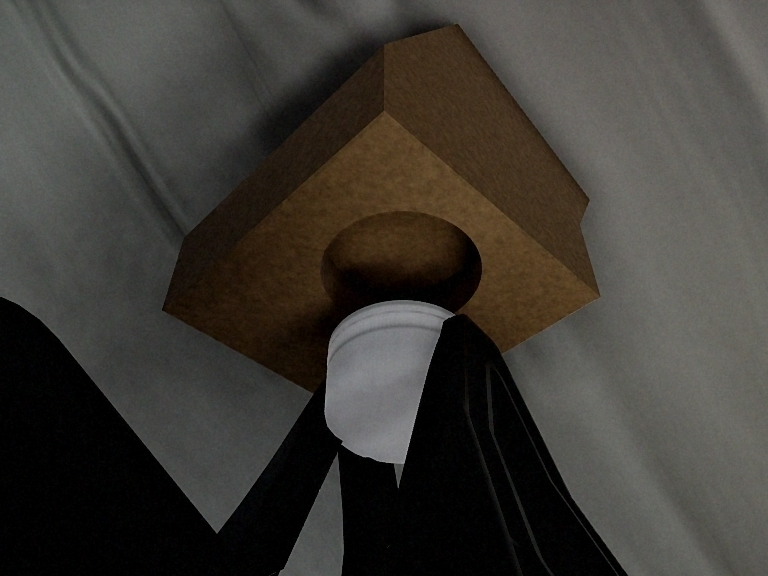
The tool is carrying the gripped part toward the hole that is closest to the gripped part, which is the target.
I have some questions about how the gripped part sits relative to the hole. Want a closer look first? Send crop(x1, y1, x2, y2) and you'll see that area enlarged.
crop(250, 160, 610, 520)
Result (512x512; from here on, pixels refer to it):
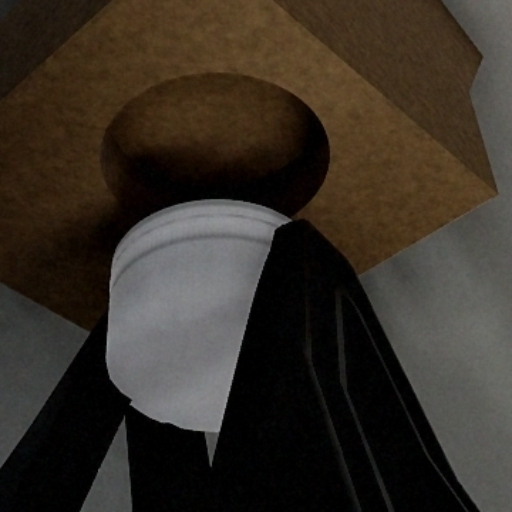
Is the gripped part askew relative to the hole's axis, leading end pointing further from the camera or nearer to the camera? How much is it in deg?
0°
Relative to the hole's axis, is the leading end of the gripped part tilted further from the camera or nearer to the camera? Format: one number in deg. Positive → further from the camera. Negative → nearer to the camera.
0
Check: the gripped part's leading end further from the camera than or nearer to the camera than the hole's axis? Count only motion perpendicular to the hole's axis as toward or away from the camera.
further
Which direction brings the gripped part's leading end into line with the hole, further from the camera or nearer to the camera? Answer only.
nearer
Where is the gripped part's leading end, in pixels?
[215, 269]
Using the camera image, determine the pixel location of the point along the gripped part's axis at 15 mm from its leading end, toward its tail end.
[217, 348]
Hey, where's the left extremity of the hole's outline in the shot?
[100, 164]
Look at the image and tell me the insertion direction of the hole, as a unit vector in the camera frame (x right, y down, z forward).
[0.00, -0.71, 0.70]
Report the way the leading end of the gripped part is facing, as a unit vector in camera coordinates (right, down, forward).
[0.00, -0.71, 0.70]
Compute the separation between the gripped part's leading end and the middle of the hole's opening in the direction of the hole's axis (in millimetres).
12.2 mm
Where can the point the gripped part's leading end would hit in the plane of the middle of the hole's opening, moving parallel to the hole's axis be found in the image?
[214, 212]
